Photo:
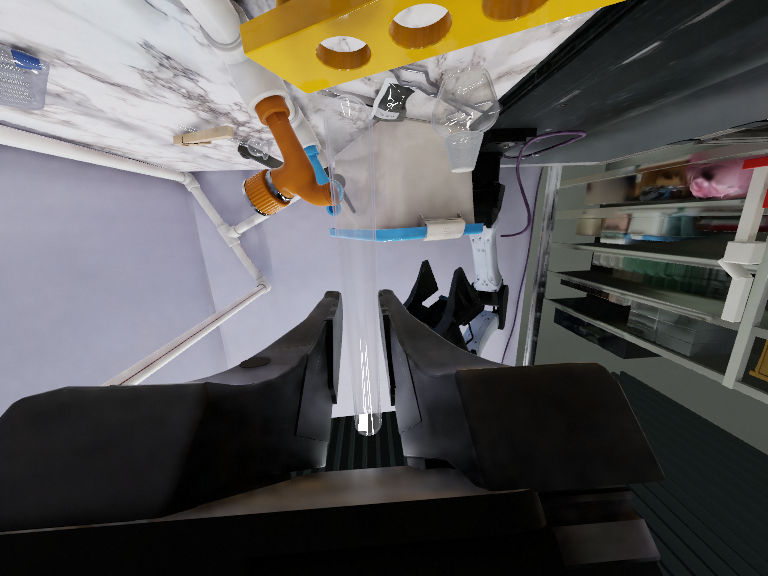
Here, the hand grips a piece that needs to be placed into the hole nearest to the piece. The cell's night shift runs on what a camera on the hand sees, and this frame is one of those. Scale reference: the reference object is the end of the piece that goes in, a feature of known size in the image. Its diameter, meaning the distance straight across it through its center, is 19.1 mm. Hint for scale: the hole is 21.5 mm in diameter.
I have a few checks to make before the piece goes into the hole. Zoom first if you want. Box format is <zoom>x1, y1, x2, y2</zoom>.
<zoom>180, 0, 520, 340</zoom>
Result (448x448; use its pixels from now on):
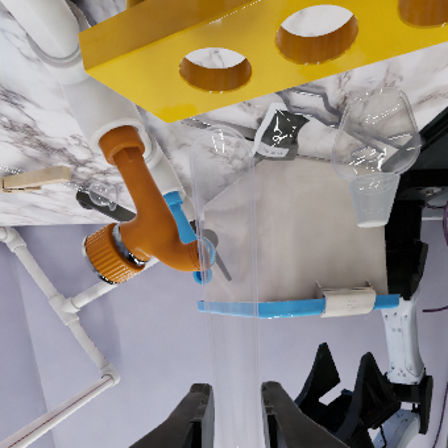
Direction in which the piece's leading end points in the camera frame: [-0.01, -0.88, -0.48]
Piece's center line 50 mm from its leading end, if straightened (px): [231, 300]
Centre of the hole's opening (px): [216, 72]
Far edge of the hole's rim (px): [217, 92]
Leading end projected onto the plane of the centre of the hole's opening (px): [214, 49]

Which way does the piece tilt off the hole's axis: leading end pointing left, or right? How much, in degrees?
0°

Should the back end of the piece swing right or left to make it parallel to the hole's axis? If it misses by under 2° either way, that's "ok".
ok
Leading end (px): [219, 125]
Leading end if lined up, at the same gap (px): [221, 140]

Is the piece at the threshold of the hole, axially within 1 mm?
No
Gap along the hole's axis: 18.3 mm

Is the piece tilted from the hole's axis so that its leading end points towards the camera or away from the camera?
Towards
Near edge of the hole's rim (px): [214, 48]

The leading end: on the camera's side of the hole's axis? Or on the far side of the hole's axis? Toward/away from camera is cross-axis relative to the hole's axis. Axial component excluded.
Camera's side

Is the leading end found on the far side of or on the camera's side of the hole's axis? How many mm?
Camera's side, 10.4 mm
